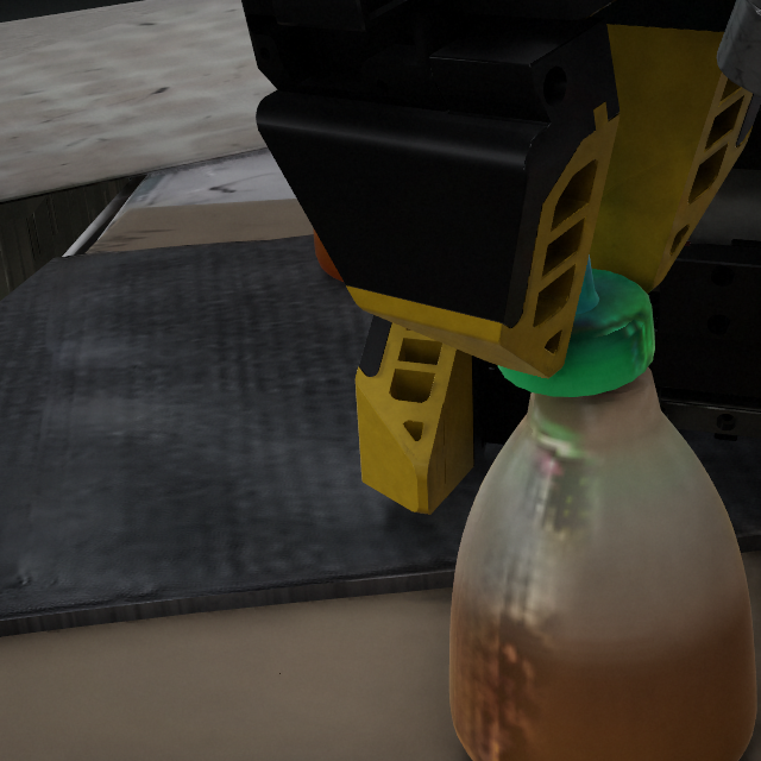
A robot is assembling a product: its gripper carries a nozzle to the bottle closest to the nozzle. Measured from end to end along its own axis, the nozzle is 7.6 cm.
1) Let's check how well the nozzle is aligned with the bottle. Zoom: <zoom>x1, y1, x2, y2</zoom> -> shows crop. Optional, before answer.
<zoom>470, 230, 750, 510</zoom>
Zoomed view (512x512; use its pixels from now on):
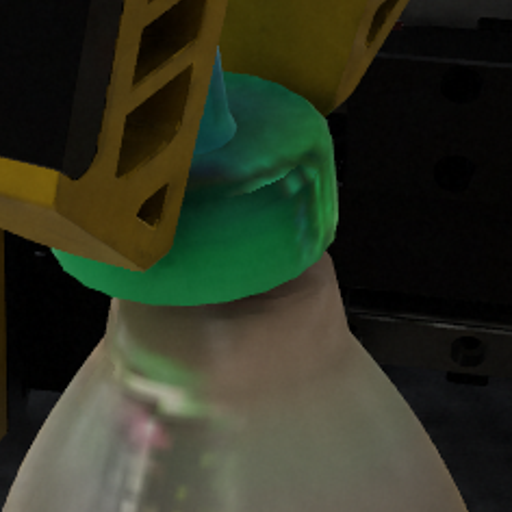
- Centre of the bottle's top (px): (224, 266)
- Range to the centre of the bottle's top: 29.4 cm
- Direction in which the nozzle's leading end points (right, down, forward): [0.14, 0.83, 0.54]
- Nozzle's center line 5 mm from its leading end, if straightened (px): (191, 188)
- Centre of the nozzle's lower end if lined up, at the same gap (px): (223, 224)

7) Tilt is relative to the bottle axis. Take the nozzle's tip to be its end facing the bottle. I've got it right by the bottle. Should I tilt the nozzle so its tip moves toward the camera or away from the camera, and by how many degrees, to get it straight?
Tip toward the camera, 10°

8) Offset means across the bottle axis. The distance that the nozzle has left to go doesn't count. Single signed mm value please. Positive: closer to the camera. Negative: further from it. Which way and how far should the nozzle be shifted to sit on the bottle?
-1

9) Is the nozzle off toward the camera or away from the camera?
toward the camera

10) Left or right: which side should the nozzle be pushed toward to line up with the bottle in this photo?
right

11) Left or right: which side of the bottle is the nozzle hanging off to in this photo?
left
